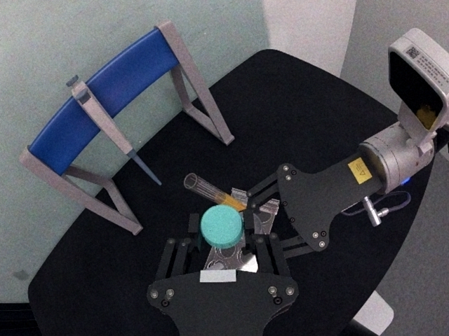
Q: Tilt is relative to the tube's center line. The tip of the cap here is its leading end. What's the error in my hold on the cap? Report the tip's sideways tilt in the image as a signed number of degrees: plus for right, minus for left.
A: -6°
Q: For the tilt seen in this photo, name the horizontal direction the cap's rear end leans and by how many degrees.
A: Right, 6°
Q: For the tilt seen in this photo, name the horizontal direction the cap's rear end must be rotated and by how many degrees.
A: Left, 6°
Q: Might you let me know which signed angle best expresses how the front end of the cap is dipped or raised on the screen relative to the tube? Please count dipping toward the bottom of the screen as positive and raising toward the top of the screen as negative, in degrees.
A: +6°
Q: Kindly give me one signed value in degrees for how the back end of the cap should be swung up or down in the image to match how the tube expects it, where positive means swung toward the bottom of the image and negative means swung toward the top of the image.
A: +6°
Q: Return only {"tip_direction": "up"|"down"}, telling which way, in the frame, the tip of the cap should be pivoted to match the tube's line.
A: {"tip_direction": "up"}
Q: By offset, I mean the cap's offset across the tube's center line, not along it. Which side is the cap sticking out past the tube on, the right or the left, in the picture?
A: left
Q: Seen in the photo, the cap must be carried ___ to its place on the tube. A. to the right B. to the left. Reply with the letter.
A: A
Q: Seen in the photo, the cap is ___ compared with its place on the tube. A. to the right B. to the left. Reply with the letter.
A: B
